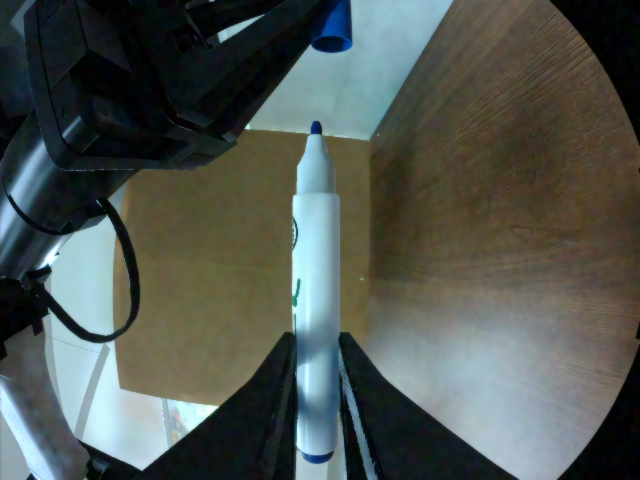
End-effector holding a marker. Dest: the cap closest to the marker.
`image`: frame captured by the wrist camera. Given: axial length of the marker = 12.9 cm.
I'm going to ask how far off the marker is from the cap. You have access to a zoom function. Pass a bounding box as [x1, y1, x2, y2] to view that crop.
[260, 10, 470, 220]
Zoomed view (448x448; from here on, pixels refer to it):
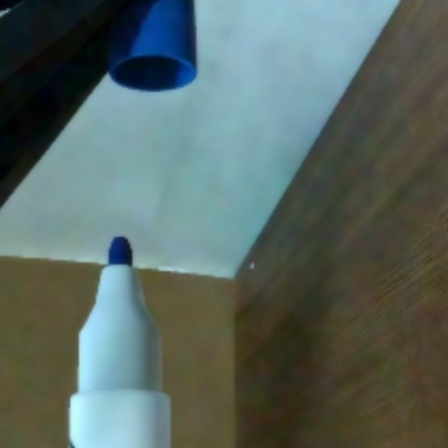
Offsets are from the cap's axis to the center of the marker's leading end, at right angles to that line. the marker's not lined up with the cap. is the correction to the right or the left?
to the right
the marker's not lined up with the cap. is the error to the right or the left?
to the left
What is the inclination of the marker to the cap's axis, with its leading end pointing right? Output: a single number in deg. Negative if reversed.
-1
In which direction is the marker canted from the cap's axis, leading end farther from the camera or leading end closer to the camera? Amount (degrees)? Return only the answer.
farther, 13 degrees
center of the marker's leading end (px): (120, 236)
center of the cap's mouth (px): (152, 73)
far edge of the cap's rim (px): (151, 89)
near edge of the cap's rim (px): (154, 55)
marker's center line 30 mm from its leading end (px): (119, 413)
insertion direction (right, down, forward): [0.01, -0.98, -0.21]
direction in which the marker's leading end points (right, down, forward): [0.00, -1.00, 0.02]
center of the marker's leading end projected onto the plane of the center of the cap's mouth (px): (121, 74)
